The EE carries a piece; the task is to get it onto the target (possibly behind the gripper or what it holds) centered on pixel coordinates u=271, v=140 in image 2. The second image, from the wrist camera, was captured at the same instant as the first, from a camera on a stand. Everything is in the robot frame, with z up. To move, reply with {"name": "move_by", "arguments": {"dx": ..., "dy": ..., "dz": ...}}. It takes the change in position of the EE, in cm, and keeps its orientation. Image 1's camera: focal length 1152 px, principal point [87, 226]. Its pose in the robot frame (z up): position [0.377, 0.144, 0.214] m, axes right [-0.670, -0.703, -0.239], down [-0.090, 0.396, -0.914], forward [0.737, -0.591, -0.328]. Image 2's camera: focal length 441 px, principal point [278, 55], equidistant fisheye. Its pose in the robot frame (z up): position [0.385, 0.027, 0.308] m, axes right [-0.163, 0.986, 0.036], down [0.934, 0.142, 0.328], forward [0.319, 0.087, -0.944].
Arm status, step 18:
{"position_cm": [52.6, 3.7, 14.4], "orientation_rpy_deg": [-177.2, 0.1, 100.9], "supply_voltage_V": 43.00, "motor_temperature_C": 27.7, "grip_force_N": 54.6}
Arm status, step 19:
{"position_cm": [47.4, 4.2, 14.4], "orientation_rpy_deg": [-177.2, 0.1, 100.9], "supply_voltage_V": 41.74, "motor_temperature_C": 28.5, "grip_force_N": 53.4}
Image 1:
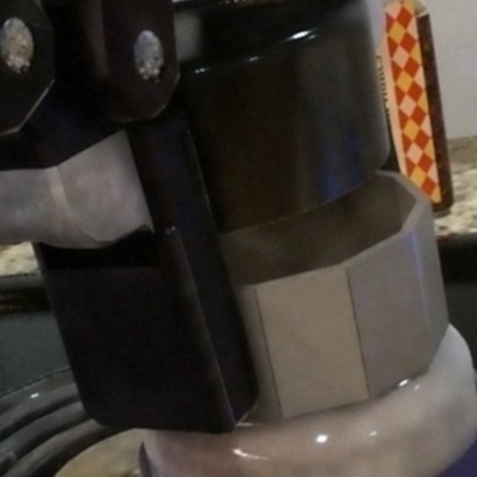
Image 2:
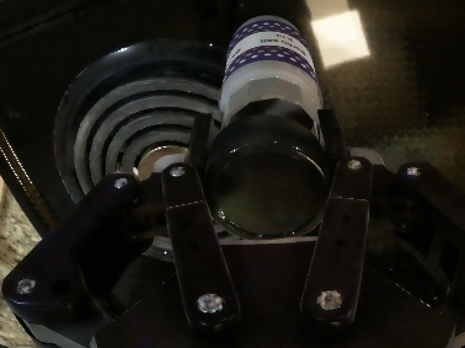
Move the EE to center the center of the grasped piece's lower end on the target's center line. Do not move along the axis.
{"name": "move_by", "arguments": {"dx": -0.8, "dy": 0.1, "dz": 0.0}}
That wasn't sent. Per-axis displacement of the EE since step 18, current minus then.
[-5.2, 0.5, 0.0]
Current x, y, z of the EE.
[47.4, 4.2, 14.4]
